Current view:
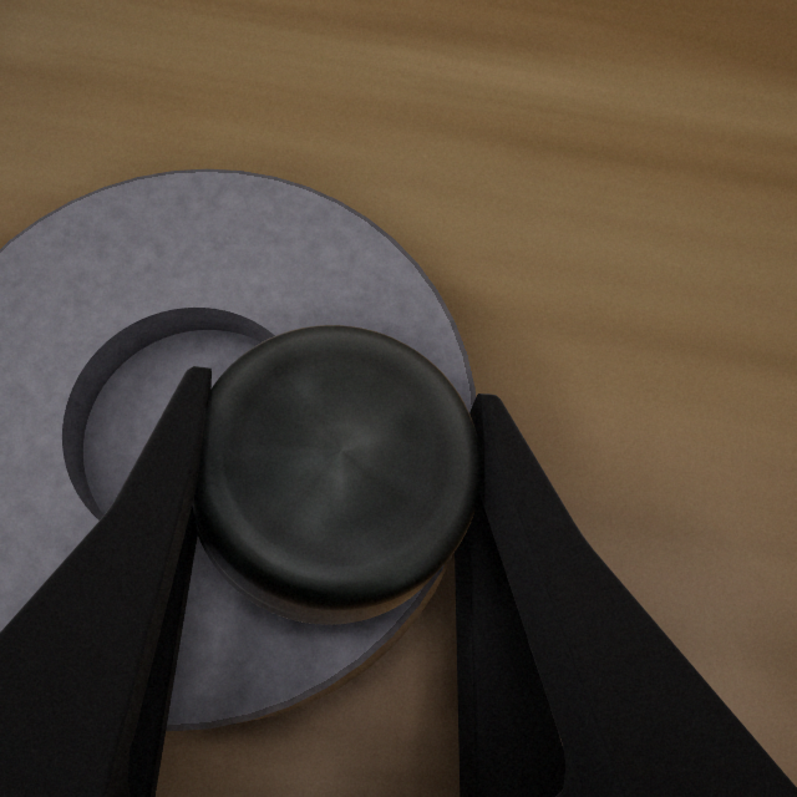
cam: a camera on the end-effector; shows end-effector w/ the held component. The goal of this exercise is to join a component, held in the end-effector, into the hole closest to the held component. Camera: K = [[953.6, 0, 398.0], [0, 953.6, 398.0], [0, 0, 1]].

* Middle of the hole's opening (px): (188, 424)
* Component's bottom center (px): (328, 487)
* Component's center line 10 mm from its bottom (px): (335, 468)
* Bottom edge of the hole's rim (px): (179, 550)
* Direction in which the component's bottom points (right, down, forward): [-0.17, 0.36, 0.92]
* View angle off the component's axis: 17°

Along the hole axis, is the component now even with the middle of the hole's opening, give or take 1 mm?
No
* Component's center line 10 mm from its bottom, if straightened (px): (322, 473)
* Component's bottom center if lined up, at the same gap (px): (173, 406)
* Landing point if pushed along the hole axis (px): (333, 501)

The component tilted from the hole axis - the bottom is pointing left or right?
Left

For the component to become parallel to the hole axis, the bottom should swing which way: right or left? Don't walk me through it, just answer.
Right

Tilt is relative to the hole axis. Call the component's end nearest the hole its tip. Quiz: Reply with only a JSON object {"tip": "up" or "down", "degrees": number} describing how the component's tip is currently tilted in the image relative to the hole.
{"tip": "down", "degrees": 5}

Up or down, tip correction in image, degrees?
Up 5°

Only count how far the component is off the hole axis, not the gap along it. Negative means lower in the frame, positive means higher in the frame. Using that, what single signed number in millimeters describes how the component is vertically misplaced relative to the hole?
-13.2 mm

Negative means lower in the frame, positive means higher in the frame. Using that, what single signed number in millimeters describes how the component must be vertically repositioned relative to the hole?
+13.2 mm
